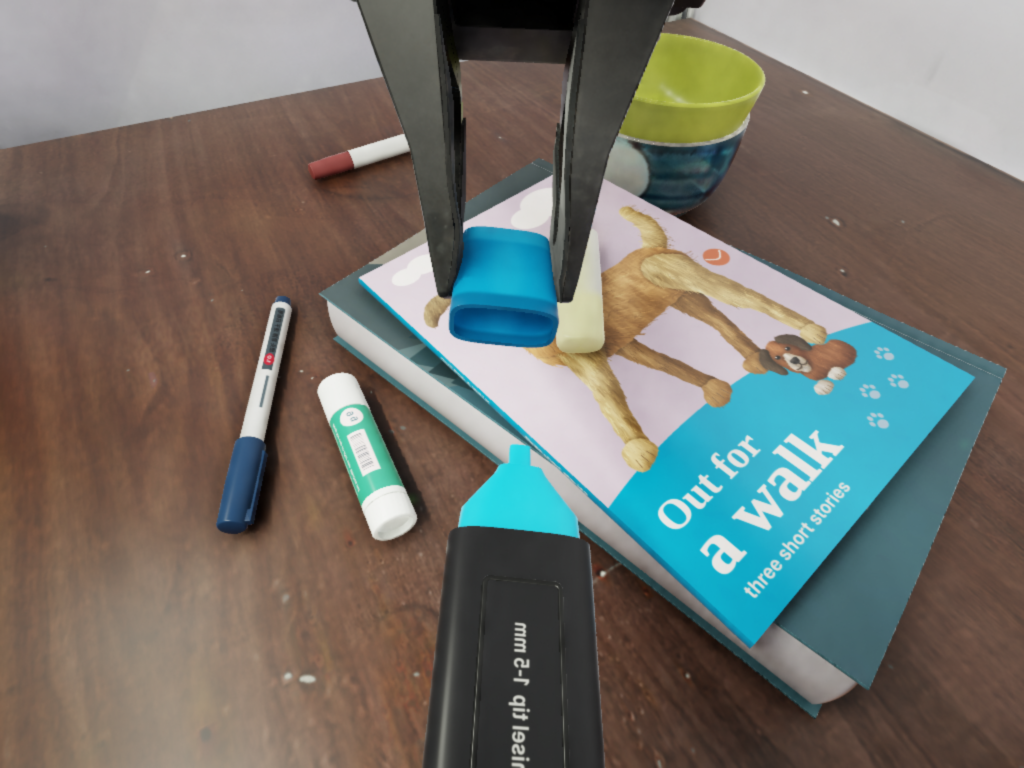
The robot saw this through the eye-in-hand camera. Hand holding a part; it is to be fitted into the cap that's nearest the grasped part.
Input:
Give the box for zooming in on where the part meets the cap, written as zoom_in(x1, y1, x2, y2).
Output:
zoom_in(350, 290, 700, 640)
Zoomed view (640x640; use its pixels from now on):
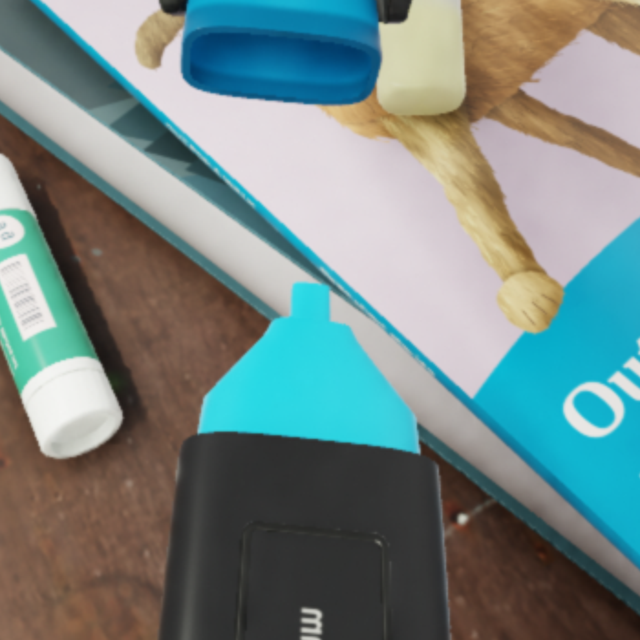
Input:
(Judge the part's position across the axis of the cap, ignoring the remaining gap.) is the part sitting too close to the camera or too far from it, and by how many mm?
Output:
too far from the camera, 7.7 mm
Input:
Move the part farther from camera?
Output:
No
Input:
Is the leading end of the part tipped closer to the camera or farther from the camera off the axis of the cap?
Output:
Farther
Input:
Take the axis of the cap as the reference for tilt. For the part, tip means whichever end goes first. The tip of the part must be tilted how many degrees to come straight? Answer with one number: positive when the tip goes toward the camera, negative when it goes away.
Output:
+7°
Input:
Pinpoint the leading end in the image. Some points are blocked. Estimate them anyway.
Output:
(310, 283)
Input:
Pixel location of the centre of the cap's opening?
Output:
(280, 67)
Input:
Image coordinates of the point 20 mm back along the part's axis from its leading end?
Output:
(307, 427)
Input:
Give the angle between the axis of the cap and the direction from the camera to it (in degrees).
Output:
46
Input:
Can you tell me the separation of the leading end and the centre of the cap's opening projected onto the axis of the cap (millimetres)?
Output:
29.4
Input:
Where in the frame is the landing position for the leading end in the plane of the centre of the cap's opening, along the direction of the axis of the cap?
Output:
(310, 106)
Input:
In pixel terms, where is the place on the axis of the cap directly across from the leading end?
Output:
(276, 247)
